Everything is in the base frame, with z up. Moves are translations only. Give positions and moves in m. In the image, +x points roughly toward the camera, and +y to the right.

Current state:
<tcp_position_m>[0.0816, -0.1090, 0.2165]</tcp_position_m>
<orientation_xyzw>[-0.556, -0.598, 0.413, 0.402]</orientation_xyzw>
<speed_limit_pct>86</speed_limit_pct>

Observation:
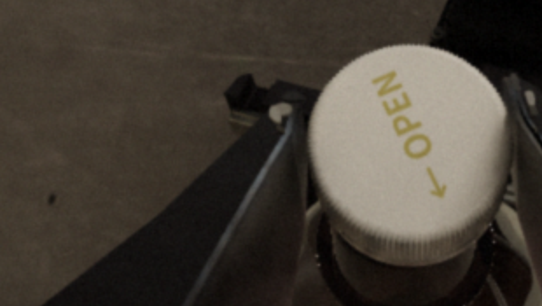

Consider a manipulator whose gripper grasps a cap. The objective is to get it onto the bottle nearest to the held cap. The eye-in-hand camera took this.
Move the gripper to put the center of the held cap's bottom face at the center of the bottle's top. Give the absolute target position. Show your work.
Now at [0.0816, -0.1090, 0.2165]
Move by [0.0019, -0.0015, -0.0055]
x: 0.0816 + 0.0019 = 0.0835
y: -0.1090 - 0.0015 = -0.1105
z: 0.2165 - 0.0055 = 0.2110
=> [0.0835, -0.1105, 0.2110]
